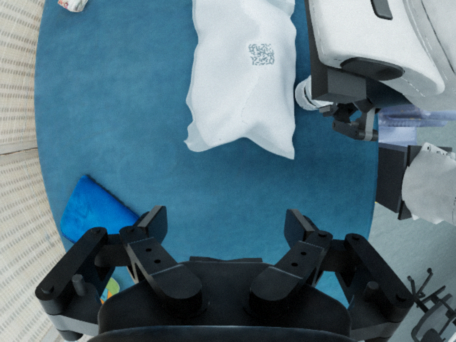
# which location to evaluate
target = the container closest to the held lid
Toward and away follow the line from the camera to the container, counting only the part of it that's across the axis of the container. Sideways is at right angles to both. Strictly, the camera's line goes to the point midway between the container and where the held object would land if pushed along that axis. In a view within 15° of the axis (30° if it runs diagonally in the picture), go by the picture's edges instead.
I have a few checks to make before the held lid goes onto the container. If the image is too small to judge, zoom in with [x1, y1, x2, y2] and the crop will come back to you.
[270, 40, 370, 140]
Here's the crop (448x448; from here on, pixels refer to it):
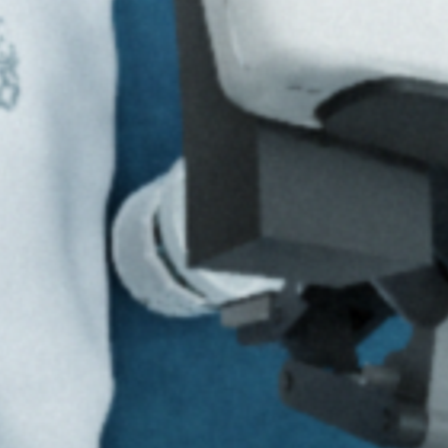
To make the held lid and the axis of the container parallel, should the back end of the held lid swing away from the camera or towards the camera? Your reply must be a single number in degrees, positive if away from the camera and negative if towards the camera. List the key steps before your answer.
If it were straight, the held lid would be seen about 28° from end-on
It's seen about 26° from end-on
Its back end leans 28 - 26 = 2° towards the camera, so its leading end points away from the camera
Final answer: 2
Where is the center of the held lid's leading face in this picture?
(239, 223)
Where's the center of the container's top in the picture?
(212, 235)
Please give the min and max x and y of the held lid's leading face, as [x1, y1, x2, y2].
[158, 140, 315, 308]
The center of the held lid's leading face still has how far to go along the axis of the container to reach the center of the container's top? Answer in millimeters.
Unclear at this size: about 11 to 46 mm. A closer look would help.
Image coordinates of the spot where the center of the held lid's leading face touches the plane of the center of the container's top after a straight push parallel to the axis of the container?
(204, 235)
